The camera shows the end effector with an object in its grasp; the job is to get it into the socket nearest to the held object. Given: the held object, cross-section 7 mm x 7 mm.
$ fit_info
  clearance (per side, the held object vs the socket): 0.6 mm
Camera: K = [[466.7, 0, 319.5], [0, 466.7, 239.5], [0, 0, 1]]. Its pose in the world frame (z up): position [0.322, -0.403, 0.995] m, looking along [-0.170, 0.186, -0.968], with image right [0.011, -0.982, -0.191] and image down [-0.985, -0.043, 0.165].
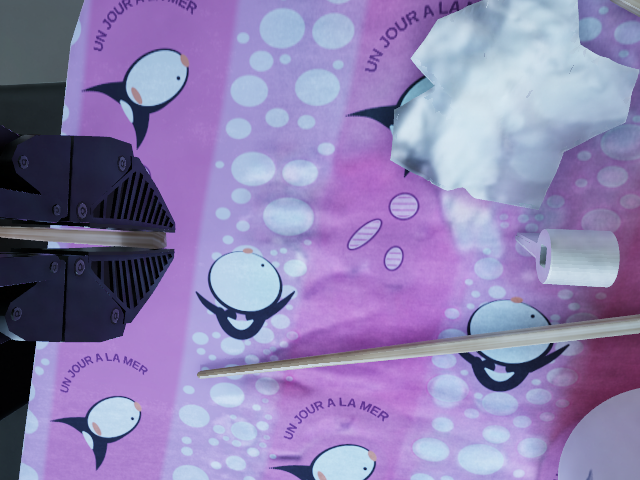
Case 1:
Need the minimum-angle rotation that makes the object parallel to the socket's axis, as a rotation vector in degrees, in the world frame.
[22, 0, -4]
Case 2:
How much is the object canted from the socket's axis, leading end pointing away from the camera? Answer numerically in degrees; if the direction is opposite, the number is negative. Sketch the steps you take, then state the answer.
If it were straight, the object would be seen about 119° from end-on
It's seen about 142° from end-on
Its back end leans 142 - 119 = 23° further from the camera, so its leading end points nearer to the camera
Answer: -23
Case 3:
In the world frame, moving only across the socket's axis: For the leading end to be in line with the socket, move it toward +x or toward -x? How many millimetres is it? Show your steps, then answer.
Move toward the bottom of the picture ≈ -0.8 mm, along [-0.98, 0.00, 0.19]
Move further from the camera ≈ 9.1 mm, along [-0.19, 0.00, -0.98]
x: -0.8 × -0.98 + 9.1 × -0.19 = -0.9 mm
Answer: -x, 0.9 mm
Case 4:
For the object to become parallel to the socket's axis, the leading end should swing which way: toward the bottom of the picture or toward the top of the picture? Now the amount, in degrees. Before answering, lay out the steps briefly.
Leading end at [162, 240]
50 mm back along its center line: [95, 236]
If it were straight, that would be at [58, 235]
The difference has a component of 0.4 px toward the top of the picture
At about 2.19 px/mm, that's 0.4 / 2.19 = 0.2 mm
Its back end leans asin(0.2 / 50) = 0° that way
Answer: 0 degrees
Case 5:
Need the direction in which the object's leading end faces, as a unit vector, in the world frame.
[0.07, -0.92, 0.38]
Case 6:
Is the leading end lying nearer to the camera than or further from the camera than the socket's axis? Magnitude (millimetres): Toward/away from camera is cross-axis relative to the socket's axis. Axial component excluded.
nearer, 9.1 mm
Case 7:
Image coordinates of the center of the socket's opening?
[543, 256]
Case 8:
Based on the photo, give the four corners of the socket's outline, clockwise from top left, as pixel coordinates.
[541, 243], [547, 247], [545, 269], [539, 264]
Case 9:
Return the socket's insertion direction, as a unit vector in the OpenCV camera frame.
[0.98, 0.04, -0.19]
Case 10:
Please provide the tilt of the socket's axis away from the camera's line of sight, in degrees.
75 degrees
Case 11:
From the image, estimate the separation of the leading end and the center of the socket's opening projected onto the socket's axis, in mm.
150.9 mm
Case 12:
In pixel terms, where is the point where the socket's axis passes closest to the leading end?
[173, 239]
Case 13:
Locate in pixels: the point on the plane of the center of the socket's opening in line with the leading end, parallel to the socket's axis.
[550, 258]
